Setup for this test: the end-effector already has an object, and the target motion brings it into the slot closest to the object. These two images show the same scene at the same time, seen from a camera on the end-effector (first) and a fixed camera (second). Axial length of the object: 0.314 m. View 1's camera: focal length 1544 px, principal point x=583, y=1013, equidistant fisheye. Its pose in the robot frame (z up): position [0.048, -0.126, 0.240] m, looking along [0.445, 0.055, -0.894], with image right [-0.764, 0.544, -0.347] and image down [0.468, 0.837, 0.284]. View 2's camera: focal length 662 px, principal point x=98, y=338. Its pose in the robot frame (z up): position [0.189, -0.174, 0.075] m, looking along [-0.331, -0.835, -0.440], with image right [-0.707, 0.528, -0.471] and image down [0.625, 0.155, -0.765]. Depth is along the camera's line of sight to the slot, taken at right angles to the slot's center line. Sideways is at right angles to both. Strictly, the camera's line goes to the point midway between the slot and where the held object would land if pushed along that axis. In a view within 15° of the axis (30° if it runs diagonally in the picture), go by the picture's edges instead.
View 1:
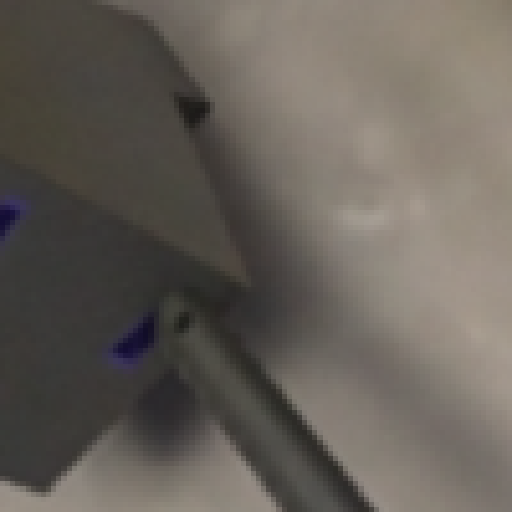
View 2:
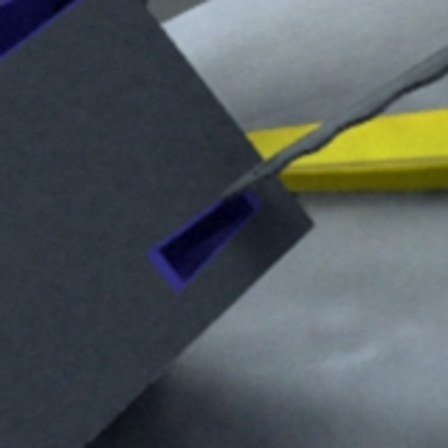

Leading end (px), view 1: x=166, y=300
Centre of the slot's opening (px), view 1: x=155, y=327
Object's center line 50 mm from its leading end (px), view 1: x=317, y=497
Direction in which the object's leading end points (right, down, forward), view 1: [-0.55, -0.78, 0.31]
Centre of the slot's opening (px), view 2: x=212, y=235
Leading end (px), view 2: x=228, y=191
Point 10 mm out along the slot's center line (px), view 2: x=255, y=208
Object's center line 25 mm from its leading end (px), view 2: x=402, y=84
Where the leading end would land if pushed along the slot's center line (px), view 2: x=225, y=193
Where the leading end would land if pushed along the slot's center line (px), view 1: x=165, y=297

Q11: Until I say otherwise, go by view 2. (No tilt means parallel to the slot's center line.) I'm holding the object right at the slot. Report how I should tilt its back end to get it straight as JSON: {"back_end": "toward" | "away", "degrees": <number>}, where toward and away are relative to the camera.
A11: {"back_end": "toward", "degrees": 12}

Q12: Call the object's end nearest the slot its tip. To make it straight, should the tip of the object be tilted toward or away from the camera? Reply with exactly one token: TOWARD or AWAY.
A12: AWAY

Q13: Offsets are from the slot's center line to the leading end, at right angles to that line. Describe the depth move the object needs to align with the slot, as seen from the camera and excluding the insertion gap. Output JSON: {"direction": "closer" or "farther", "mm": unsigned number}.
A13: {"direction": "closer", "mm": 5}

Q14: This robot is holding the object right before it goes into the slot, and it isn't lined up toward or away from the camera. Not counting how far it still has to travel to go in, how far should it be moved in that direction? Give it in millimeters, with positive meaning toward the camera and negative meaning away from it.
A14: +5 mm

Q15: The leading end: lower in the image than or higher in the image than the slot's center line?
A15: Higher

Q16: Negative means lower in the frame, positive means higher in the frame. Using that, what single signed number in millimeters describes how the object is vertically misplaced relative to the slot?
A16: +3 mm
